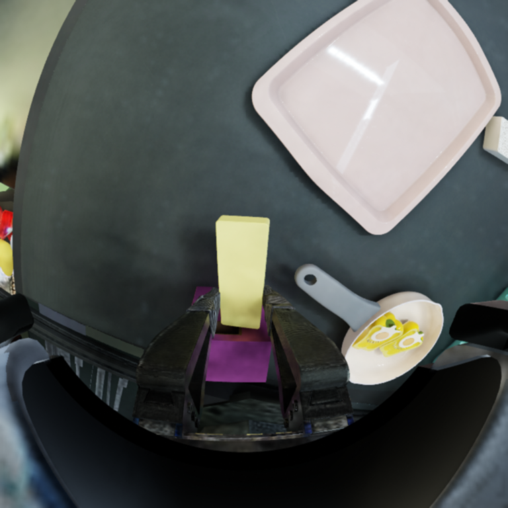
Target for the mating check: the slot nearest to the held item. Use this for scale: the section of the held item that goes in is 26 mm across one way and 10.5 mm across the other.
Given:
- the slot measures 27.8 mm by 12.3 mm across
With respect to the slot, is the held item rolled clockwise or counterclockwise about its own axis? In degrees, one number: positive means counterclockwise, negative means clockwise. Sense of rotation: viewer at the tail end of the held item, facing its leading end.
-9

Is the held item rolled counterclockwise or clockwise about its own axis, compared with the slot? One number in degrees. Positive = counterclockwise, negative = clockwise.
-9

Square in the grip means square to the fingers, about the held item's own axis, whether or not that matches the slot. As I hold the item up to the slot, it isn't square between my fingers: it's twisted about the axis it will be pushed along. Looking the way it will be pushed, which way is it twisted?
Clockwise

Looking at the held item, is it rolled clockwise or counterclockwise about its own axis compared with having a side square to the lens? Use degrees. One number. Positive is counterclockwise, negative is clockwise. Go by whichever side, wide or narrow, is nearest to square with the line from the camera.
-9

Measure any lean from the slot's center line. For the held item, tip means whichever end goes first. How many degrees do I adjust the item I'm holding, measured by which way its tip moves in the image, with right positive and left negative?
-2°

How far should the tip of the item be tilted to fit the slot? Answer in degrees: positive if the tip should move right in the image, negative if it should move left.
-2°

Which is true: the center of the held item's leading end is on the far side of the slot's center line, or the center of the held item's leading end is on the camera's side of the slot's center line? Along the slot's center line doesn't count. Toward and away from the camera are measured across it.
far side

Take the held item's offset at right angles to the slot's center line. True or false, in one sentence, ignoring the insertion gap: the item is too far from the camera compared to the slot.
True, it is too far from the camera.

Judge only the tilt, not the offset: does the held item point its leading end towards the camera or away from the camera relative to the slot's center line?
away

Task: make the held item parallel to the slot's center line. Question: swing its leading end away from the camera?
no
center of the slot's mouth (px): [218, 327]
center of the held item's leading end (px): [241, 322]
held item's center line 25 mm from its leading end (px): [241, 294]
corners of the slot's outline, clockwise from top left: [199, 320], [239, 322], [239, 334], [196, 332]
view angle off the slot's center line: 49°
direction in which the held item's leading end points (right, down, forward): [-0.04, 0.85, 0.53]
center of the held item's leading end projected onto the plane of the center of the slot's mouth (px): [241, 324]
